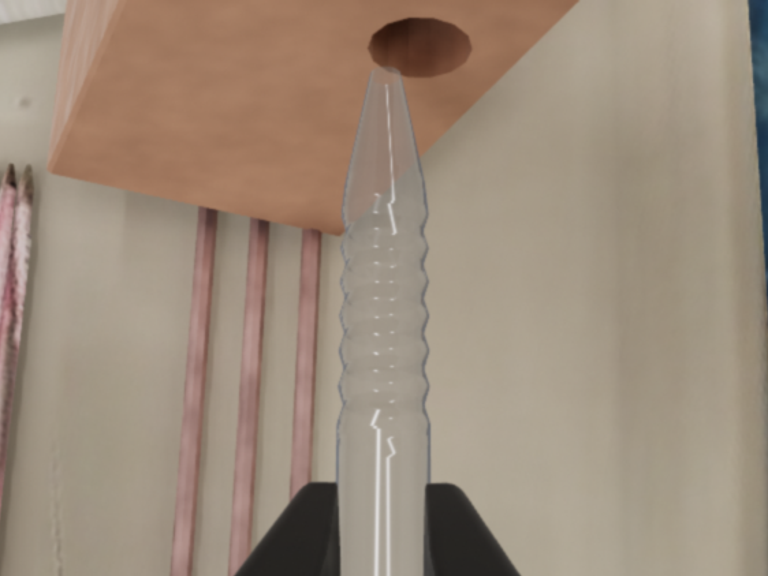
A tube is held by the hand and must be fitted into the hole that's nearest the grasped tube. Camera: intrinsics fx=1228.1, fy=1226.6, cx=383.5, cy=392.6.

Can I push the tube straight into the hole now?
Not yet. Move the tube 4 mm to the right and 2 mm nearer to the camera. Then guide it straight in.
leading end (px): (385, 75)
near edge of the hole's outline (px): (421, 17)
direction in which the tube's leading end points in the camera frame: [0.00, -0.94, 0.34]
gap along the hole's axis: 3 mm
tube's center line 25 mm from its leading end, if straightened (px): (380, 276)
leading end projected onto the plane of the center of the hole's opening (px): (385, 56)
